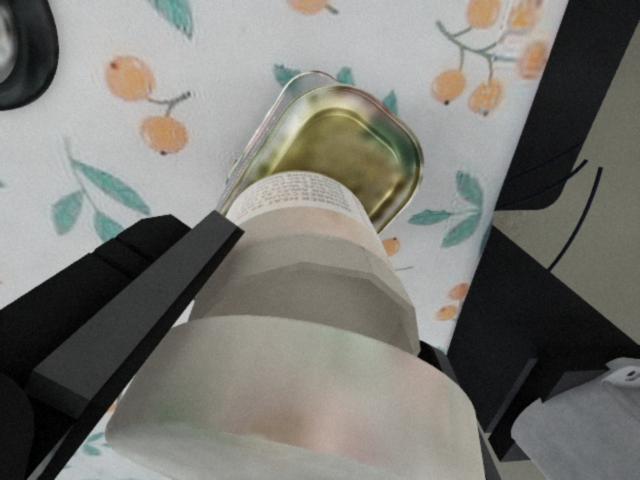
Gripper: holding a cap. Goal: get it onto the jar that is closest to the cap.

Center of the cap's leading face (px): [305, 403]
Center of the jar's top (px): [305, 359]
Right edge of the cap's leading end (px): [465, 434]
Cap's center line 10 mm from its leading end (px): [291, 471]
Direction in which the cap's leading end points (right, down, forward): [0.17, -0.68, 0.72]
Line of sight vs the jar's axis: 52°
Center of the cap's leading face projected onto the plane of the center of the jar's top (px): [302, 357]
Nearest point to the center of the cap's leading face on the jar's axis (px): [307, 405]
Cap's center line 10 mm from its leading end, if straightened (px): [308, 467]

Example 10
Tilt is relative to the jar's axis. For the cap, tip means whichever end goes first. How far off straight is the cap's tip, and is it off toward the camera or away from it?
13°, toward the camera

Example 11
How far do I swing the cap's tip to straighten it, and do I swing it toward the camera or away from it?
13°, away from the camera

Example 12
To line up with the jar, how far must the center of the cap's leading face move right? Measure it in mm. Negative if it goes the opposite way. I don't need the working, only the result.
+0.5

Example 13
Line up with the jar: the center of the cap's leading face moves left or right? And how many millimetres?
Right, 0.5 mm

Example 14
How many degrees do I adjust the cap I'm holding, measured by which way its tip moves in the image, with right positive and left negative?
-15°

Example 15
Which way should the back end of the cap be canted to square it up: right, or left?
It should be canted right.
